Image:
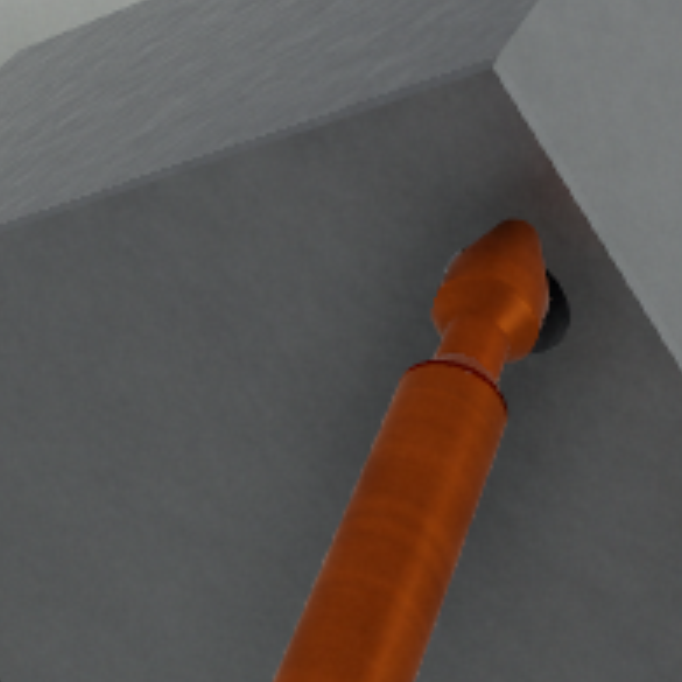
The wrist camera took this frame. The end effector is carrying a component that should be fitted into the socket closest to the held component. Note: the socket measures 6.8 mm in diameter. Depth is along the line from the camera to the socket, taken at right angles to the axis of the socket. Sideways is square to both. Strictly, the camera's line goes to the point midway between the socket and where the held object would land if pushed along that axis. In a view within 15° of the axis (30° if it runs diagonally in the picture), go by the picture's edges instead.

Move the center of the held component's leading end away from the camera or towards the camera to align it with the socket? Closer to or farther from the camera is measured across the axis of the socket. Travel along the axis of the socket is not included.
Away
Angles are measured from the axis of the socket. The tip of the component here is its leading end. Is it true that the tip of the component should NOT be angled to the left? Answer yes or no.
yes
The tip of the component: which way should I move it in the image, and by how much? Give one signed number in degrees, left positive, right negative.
-8°
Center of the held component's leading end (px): (518, 233)
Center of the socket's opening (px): (506, 299)
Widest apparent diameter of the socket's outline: 138 px
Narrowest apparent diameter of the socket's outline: 95 px
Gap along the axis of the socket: 1.6 mm
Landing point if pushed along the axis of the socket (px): (531, 212)
